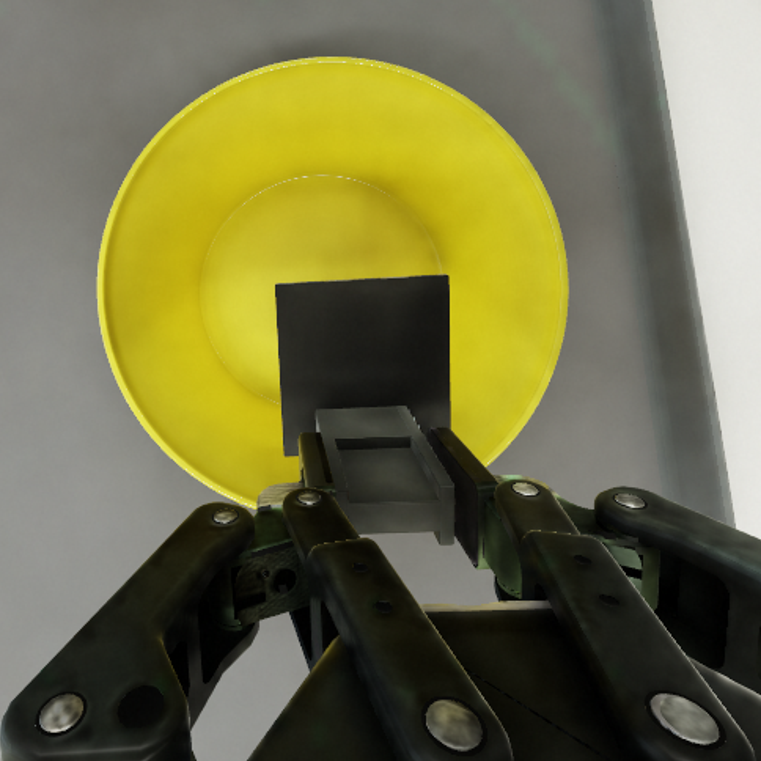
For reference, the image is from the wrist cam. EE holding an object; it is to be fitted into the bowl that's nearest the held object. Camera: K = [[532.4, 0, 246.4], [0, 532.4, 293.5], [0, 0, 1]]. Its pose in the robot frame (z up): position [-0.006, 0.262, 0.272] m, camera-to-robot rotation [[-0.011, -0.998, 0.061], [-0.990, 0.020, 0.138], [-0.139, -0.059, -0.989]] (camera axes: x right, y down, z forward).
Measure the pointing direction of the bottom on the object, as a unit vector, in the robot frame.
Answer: [0.28, 0.10, -0.96]
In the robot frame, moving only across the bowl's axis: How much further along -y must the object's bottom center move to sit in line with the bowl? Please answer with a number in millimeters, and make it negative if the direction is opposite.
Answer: -14.6
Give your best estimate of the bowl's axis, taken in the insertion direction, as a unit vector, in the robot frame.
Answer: [0.00, 0.00, -1.00]
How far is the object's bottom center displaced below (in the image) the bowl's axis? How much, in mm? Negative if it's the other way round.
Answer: 29.1
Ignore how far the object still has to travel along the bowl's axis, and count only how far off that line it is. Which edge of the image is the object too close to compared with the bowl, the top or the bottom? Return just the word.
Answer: bottom
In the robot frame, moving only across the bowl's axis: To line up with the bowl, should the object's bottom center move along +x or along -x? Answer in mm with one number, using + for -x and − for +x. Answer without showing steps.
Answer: -29.2
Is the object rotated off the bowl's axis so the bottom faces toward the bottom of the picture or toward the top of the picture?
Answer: Up
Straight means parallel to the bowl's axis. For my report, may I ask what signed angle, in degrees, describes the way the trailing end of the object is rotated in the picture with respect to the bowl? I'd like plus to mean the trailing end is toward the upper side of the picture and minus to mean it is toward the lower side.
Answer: -16.0°
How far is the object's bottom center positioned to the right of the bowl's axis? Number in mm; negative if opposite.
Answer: 14.9
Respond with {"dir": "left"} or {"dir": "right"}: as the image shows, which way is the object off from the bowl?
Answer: {"dir": "right"}
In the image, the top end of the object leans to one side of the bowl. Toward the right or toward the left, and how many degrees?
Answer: Toward the right, 5.9°
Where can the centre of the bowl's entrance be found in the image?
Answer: [318, 284]
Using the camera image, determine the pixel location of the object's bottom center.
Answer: [361, 363]
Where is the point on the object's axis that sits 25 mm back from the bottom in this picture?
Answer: [376, 391]
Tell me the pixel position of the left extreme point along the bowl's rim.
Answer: [101, 286]
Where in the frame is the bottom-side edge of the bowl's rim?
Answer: [320, 516]
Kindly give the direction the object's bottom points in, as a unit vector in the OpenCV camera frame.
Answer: [0.03, -0.22, 0.98]
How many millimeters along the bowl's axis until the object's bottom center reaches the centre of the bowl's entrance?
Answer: Hard to tell when looking along the axis: about 0 to 17 mm. A side view would settle it.
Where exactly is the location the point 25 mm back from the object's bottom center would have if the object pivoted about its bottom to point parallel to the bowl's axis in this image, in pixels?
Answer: [367, 369]
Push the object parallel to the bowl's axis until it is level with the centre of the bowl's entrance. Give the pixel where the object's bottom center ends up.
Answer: [359, 361]
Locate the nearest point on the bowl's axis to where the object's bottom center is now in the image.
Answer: [318, 281]
